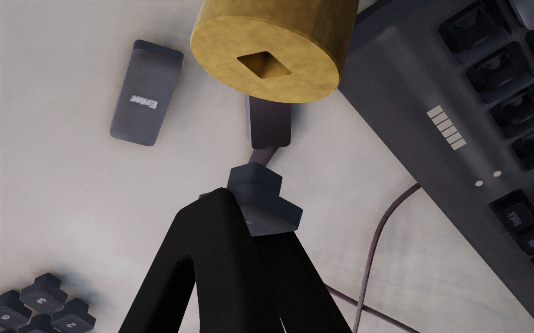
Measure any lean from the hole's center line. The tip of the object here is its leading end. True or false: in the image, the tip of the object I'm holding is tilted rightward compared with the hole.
False
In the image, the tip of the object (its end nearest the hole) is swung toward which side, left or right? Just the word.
left
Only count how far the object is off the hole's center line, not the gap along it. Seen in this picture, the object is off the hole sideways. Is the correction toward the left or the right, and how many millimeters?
Toward the left, 4.9 mm
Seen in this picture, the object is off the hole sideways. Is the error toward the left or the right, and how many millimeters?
Toward the right, 4.9 mm
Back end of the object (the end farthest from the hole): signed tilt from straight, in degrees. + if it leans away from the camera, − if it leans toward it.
-5°
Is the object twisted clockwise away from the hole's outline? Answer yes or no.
No
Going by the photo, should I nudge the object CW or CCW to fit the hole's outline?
Nudge it 8° CW.
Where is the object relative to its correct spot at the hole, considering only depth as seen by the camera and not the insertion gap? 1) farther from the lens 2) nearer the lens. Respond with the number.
1
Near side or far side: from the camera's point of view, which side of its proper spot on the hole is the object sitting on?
Far side
